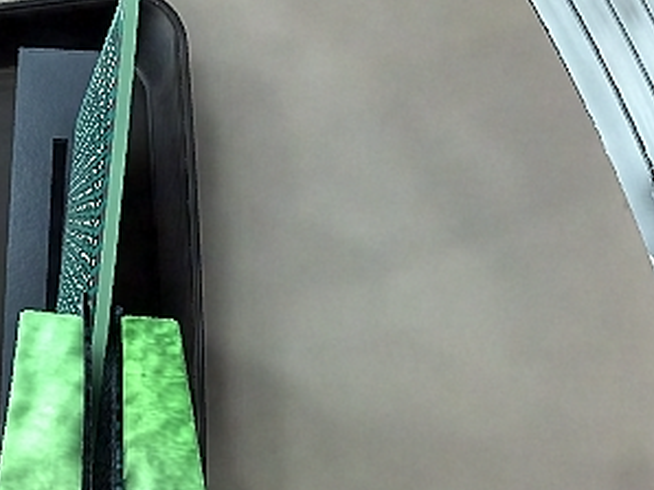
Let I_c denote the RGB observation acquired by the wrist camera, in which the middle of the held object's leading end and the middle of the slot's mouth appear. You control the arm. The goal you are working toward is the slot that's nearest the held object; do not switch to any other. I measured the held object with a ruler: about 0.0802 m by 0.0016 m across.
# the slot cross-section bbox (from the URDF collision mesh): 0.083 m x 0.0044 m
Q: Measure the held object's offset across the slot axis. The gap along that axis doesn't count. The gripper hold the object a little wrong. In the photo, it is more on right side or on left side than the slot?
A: Right side
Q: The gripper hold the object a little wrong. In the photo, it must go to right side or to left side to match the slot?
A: Left side
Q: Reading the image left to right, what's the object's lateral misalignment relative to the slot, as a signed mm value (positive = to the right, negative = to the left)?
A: +2.9 mm
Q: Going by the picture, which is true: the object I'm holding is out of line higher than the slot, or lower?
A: higher
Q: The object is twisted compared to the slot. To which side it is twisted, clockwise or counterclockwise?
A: Clockwise
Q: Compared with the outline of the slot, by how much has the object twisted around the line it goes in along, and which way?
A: Clockwise, 3°.
